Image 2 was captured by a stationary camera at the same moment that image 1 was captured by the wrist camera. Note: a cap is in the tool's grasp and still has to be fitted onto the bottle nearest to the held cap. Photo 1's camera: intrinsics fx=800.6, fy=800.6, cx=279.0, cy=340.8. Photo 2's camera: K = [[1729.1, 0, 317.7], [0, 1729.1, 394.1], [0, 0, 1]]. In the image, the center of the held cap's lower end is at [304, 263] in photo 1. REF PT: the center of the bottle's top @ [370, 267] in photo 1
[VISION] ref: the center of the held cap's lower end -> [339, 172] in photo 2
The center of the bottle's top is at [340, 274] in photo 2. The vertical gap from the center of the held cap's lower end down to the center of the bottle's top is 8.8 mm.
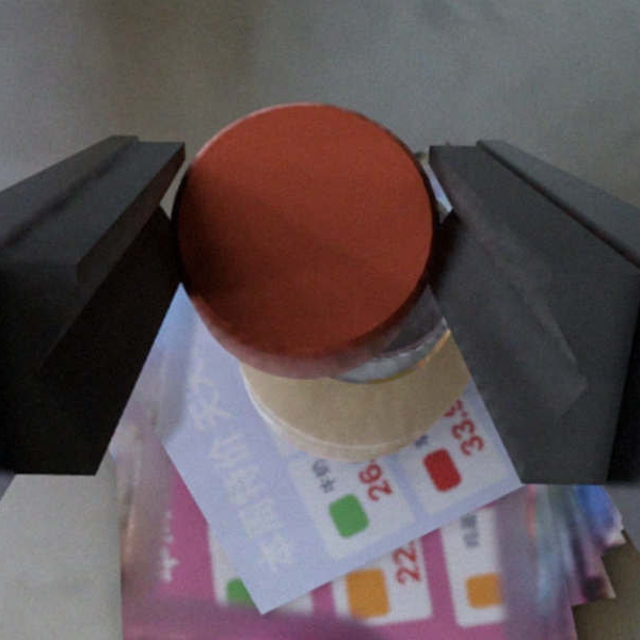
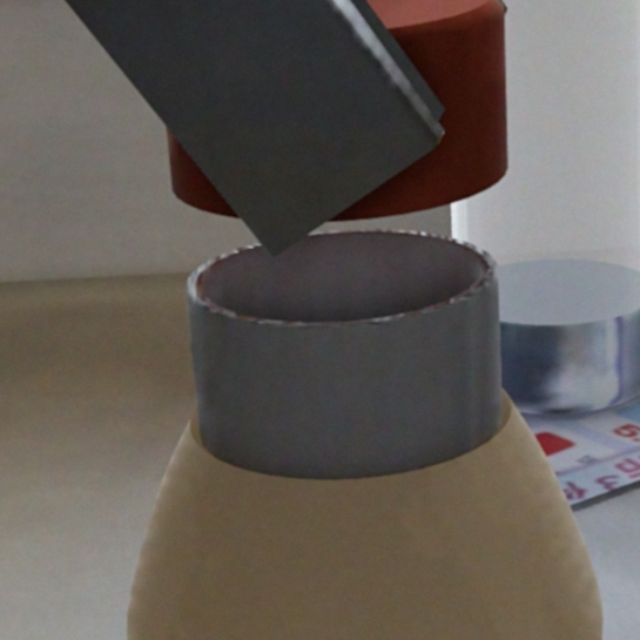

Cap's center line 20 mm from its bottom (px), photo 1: [304, 223]
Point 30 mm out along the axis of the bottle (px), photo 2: [323, 10]
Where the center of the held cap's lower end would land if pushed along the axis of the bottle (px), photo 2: [343, 243]
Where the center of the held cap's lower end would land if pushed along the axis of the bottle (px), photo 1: [304, 277]
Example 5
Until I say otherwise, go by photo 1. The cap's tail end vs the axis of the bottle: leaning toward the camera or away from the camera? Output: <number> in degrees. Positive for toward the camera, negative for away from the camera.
-0.3
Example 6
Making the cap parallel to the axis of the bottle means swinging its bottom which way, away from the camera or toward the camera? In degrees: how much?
Away, 0.3°
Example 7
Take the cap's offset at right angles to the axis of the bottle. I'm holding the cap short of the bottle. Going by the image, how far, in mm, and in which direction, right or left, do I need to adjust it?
11.5 mm, right
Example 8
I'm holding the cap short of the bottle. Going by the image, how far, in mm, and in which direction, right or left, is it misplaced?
11.5 mm, left
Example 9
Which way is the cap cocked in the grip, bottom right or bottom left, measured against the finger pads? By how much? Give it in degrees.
Right, 1.0°
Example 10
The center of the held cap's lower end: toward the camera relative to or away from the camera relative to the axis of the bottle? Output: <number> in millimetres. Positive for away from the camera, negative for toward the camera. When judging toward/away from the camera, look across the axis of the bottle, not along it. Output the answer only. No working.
-3.2
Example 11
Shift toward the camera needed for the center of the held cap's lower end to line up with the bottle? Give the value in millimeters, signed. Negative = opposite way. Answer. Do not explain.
-3.2
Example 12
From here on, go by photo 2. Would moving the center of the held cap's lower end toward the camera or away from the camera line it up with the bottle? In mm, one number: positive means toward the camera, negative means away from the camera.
11.9
